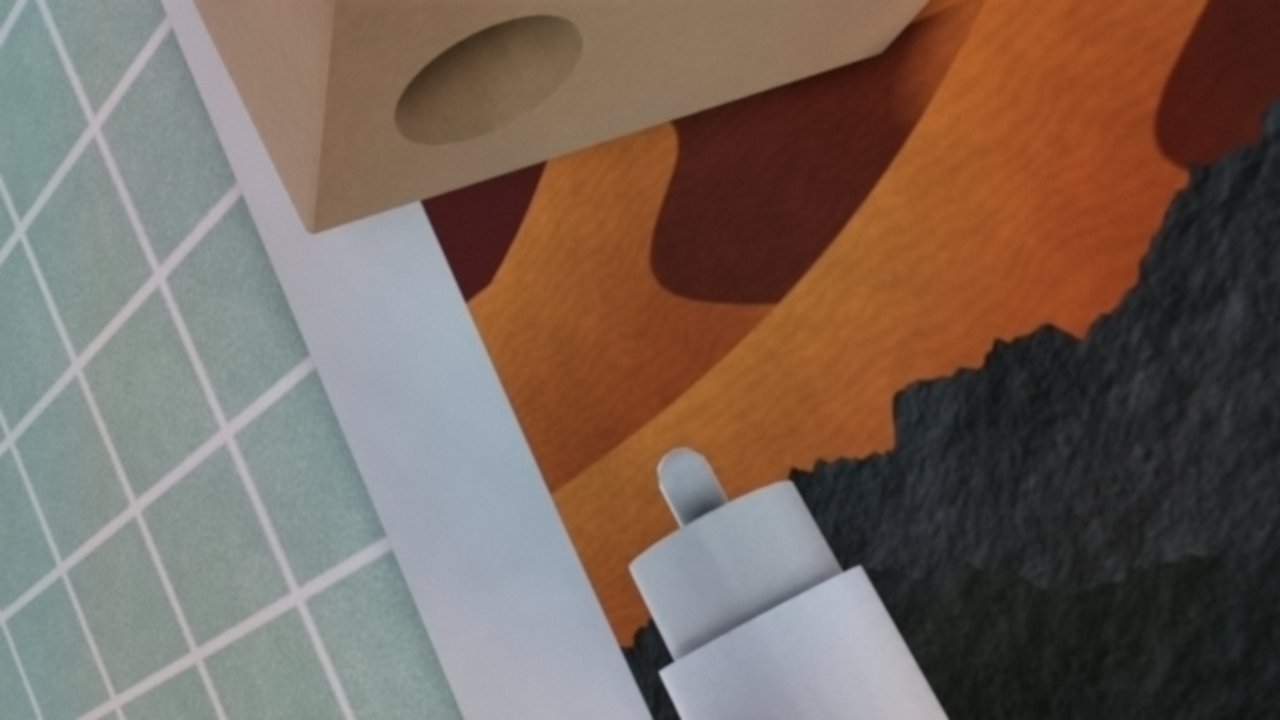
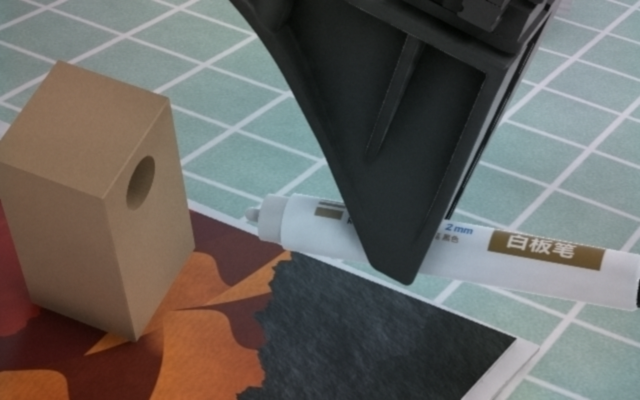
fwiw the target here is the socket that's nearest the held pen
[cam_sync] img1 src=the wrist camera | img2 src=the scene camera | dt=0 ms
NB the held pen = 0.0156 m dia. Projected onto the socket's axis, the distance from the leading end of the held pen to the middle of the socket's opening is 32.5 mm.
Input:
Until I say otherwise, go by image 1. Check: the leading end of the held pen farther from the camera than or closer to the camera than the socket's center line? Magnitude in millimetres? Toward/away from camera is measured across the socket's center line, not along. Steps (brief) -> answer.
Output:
Image 1: leading end at (671, 451), socket at (490, 84)
Image 2: leading end at (245, 213), socket at (140, 183)
Let g be the gap along the axis, d the offset away from image 1's camera, and s the offset to the right in image 1
s ≈ -1.1 mm
In image 1 it looks 28.4 mm out along the axis: 0.9 g + 0.44 d = 28.4
In image 2 it looks -2.0 mm across the axis (down is positive): 0.99 d + 0.1 s = -2.0
Solving: g = 32.5 mm, d = -1.9 mm
Answer: 1.9 mm closer

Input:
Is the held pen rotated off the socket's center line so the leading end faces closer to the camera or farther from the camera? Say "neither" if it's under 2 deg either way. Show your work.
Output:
If it were straight, the held pen would be seen about 87° from end-on
It's seen about 78° from end-on
Its rear end leans 87 - 78 = 9° closer to the camera, so its leading end points farther from the camera
Answer: Farther
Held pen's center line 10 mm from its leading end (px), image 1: (737, 576)
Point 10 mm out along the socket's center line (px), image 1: (548, 190)
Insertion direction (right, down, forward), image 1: [-0.47, -0.87, 0.15]
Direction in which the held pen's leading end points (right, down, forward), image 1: [-0.45, -0.84, 0.30]
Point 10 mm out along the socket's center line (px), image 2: (172, 194)
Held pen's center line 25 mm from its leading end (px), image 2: (331, 228)
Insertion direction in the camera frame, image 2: [-0.90, -0.32, 0.29]
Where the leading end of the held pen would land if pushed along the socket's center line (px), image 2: (142, 176)
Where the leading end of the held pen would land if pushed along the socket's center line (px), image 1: (473, 81)

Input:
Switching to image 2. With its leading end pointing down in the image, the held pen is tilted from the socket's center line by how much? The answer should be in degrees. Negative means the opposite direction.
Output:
9
